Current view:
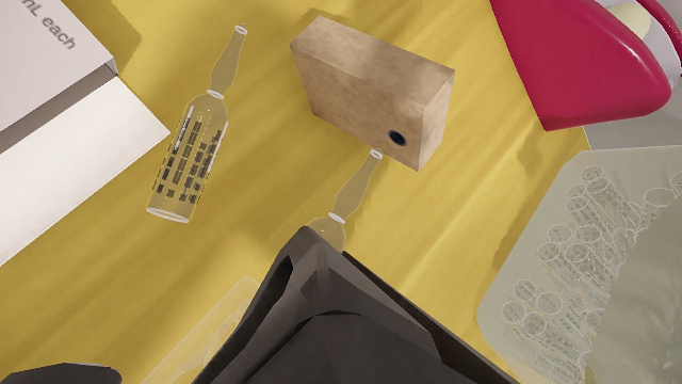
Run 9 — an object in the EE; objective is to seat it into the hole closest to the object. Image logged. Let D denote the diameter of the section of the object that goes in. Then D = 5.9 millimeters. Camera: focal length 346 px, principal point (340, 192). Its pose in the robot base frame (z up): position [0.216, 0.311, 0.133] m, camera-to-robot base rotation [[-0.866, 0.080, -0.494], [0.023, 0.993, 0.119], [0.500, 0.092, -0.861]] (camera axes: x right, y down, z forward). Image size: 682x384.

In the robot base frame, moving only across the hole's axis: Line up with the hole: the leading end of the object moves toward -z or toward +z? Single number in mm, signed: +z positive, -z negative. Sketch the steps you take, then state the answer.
Move to the right ≈ 2.8 mm, along [-0.61, 0.64, 0.46]
Move further from the camera ≈ 0.5 mm, along [-0.32, 0.33, -0.89]
z: 2.8 × 0.46 + 0.5 × -0.89 = 0.8 mm
So: +0.8
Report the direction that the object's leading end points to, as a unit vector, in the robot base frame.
[-0.62, -0.78, 0.00]
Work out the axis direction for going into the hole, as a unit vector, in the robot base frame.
[-0.72, -0.69, 0.00]
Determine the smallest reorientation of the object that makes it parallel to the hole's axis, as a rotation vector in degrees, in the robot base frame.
[0, 0, -8]
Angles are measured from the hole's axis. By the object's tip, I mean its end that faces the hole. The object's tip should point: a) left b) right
b
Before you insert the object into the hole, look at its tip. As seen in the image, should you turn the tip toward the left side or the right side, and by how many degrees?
The right side, 7 degrees
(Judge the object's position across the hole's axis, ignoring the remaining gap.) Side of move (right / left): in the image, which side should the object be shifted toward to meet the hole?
Right
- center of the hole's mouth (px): (397, 138)
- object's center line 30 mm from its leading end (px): (339, 213)
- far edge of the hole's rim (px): (394, 141)
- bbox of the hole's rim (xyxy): [389, 131, 405, 144]
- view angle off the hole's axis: 61 degrees
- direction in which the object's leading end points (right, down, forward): [0.52, -0.83, 0.22]
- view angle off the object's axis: 68 degrees
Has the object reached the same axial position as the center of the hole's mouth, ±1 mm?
no
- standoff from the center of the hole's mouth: 8.2 mm
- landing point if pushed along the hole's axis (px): (392, 133)
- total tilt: 8 degrees
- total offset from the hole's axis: 2.9 mm
